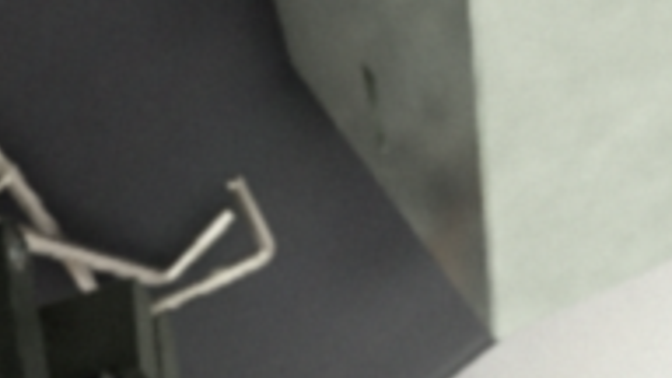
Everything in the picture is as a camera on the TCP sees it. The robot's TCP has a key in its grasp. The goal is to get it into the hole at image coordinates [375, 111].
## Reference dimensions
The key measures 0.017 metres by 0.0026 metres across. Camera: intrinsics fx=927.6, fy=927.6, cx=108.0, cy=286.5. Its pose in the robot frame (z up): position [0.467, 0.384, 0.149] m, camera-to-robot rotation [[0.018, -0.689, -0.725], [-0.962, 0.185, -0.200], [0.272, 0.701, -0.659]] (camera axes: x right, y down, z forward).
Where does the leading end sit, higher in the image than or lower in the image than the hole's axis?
Lower
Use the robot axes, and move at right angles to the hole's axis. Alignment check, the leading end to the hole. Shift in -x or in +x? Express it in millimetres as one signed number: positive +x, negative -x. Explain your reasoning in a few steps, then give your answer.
Move down in the image ≈ -6.5 mm, along [-0.63, -0.26, 0.73]
Move away from the camera ≈ 12.7 mm, along [-0.68, -0.28, -0.68]
x: -6.5 × -0.63 + 12.7 × -0.68 = -4.5 mm
Answer: -4.5
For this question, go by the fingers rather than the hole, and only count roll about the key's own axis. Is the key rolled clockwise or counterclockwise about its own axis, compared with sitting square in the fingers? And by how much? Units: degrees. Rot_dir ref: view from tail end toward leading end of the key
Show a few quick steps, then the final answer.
Across its leading end, its midline runs from (240, 175) to (278, 251)
Square in the fingers, that would run from (243, 180) to (275, 246)
So it's rolled about 8° counterclockwise
Answer: Counterclockwise, 8°
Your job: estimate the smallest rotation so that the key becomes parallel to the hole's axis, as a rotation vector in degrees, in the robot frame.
[3, 1, -4]
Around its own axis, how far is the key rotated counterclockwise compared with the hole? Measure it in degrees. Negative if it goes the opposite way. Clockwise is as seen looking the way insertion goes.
9
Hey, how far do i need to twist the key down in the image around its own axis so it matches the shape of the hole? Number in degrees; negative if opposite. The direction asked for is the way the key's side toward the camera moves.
9
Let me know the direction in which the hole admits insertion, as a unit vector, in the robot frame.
[0.38, -0.92, 0.00]
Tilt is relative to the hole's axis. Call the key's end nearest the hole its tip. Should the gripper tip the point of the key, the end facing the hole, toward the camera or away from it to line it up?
Away from it
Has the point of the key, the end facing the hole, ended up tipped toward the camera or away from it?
Toward the camera
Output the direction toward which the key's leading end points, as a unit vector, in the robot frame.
[0.45, -0.89, 0.06]
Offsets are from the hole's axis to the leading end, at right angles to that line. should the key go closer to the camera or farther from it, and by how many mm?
farther from the camera, 12.7 mm
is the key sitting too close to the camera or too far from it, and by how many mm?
too close to the camera, 12.7 mm
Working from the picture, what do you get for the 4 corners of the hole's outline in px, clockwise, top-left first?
(361, 60), (373, 75), (388, 158), (376, 142)
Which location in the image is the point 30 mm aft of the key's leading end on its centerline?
(80, 301)
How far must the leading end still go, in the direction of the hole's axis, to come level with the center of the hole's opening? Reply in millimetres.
24.4 mm
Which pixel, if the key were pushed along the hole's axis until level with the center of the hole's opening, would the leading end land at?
(413, 140)
